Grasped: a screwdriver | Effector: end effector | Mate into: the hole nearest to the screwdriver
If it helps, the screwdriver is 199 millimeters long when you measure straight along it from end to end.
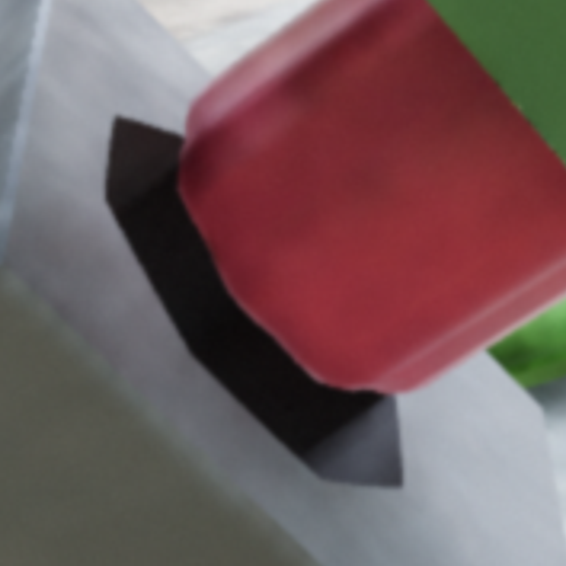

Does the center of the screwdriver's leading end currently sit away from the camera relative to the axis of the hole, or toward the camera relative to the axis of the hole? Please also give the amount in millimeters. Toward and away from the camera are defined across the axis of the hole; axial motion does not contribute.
away, 2 mm
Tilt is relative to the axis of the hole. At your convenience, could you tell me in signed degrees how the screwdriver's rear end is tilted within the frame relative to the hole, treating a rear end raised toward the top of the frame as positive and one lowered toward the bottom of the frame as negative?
-2°
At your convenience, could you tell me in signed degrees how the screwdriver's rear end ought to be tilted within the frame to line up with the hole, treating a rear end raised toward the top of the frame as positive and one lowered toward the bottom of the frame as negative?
+2°
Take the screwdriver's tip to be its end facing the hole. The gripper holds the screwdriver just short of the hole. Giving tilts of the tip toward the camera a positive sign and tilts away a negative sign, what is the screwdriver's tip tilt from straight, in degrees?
-3°
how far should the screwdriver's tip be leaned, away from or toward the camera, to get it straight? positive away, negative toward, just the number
-3°
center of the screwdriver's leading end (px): (276, 261)
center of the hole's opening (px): (257, 300)
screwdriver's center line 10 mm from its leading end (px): (398, 176)
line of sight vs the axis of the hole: 71°
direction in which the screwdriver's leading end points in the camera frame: [-0.69, 0.54, 0.49]
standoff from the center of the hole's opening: 2 mm
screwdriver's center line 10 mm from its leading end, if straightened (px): (396, 171)
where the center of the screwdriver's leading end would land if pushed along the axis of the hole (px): (253, 278)
